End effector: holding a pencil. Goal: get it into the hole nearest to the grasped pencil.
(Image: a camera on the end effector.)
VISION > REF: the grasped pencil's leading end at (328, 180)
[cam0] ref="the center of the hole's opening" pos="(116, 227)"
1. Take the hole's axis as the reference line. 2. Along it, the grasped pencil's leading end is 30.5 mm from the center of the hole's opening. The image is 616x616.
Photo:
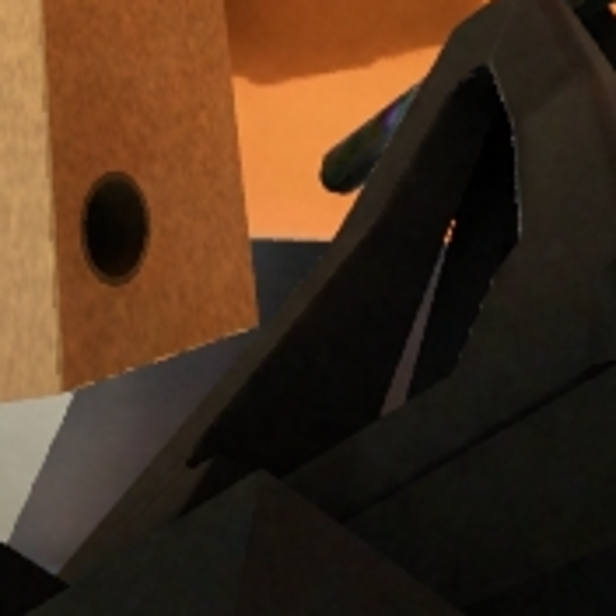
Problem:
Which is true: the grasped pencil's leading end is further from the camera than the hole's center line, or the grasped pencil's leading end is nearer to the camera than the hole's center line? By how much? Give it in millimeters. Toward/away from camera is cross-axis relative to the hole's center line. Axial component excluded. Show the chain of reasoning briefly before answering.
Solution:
Leading end at (328, 180), hole at (116, 227)
Gap along the axis ≈ 30.5 mm
Pushed straight in, it lands at (140, 217)
Its miss has a component of 25.0 px further from the camera
Scale that way ≈ 5.01 px/mm
Offset = 25.0 / 5.01 = 5.0 mm
Answer: further, 5.0 mm
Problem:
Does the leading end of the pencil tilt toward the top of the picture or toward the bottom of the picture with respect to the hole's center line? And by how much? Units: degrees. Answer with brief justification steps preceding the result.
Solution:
Leading end at (328, 180)
10 mm back along its center line: (383, 139)
If it were straight, that would be at (395, 167)
The difference has a component of 30.1 px toward the top of the picture
At about 8.62 px/mm, that's 30.1 / 8.62 = 3.5 mm
Its tail end leans asin(3.5 / 10) = 20° that way, so its leading end points toward the bottom of the picture
Answer: down, 20 degrees
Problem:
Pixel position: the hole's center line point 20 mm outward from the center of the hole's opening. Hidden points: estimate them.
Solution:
(238, 204)
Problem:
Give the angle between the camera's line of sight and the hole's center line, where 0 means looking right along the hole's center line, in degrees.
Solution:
49 degrees
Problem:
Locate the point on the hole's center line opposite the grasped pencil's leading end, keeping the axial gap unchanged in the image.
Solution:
(307, 191)
